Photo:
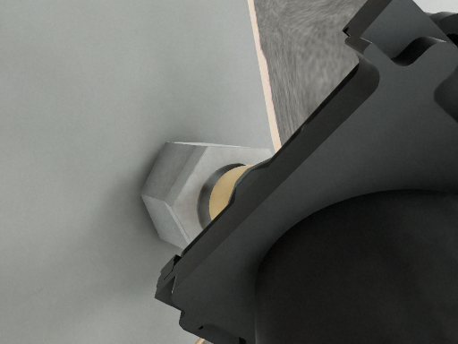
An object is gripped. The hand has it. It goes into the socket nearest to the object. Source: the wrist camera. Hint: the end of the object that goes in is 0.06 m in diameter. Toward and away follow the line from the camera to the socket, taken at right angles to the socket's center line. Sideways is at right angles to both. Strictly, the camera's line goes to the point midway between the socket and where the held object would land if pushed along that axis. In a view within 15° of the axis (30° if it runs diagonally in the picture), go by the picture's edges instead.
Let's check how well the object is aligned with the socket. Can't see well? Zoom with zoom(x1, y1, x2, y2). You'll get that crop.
zoom(170, 100, 350, 280)
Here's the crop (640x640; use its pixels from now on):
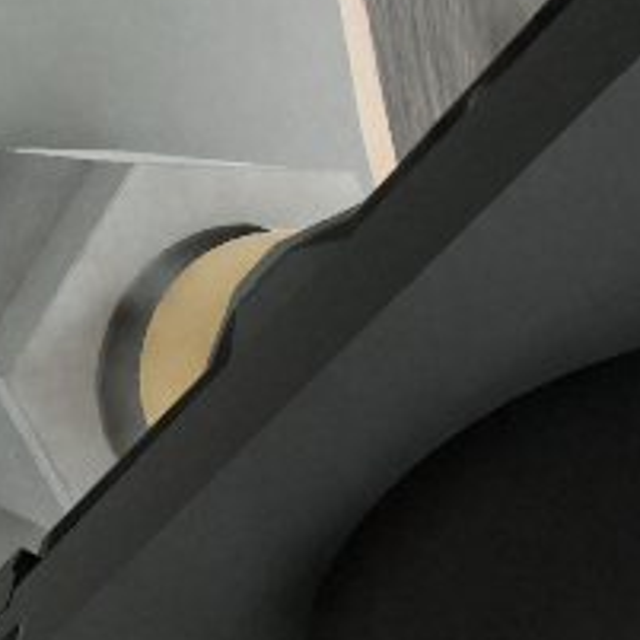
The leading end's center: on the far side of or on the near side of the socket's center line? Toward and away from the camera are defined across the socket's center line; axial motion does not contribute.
Far side
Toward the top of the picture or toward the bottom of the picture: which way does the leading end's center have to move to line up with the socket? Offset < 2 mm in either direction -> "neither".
Down
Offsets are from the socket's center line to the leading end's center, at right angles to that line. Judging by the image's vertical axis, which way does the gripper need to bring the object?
Down
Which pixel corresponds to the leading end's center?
(264,366)
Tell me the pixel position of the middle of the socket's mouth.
(239,372)
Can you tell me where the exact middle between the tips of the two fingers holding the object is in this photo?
(290,285)
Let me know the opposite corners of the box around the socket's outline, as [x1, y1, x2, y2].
[96, 223, 368, 519]
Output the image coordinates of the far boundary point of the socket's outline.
(356,423)
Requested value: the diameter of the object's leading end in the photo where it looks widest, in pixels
268 px
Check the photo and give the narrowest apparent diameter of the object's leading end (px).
237 px
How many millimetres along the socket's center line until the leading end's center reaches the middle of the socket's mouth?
5.8 mm
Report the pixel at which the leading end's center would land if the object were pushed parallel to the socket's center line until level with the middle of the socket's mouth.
(253,361)
